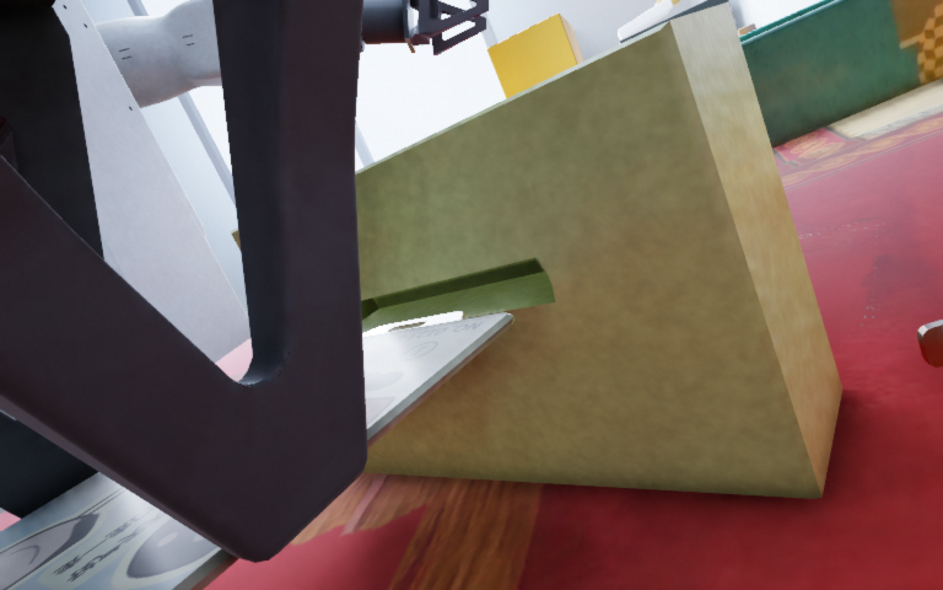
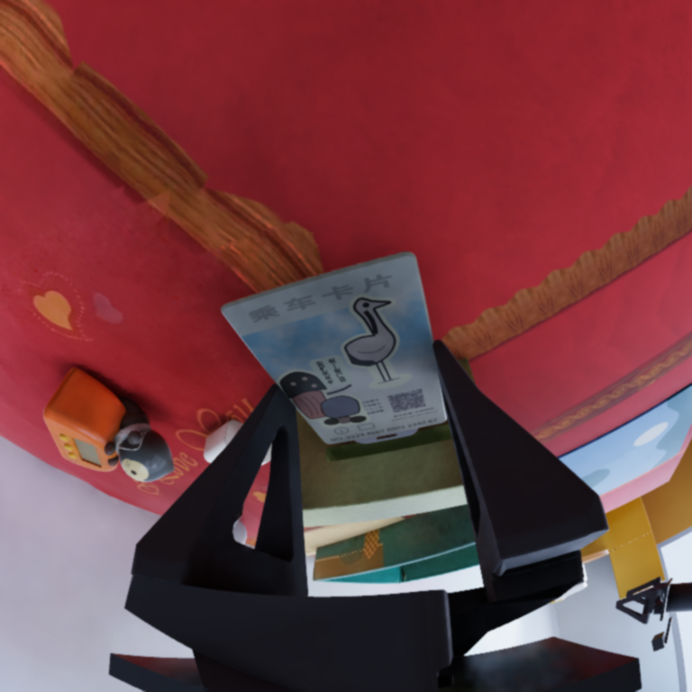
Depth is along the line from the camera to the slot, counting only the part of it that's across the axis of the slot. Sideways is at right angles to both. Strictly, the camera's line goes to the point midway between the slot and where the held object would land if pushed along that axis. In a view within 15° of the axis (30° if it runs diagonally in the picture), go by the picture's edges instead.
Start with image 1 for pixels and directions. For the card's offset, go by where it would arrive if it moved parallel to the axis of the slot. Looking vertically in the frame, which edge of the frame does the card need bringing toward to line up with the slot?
The top edge
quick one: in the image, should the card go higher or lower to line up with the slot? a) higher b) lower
a
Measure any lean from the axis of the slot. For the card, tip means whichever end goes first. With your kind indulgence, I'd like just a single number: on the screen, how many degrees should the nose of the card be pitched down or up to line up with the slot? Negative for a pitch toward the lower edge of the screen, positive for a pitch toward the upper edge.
+2°
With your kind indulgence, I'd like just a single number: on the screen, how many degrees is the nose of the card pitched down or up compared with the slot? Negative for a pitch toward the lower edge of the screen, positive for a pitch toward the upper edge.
-2°
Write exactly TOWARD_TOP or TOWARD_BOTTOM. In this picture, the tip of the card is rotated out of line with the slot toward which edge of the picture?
TOWARD_BOTTOM
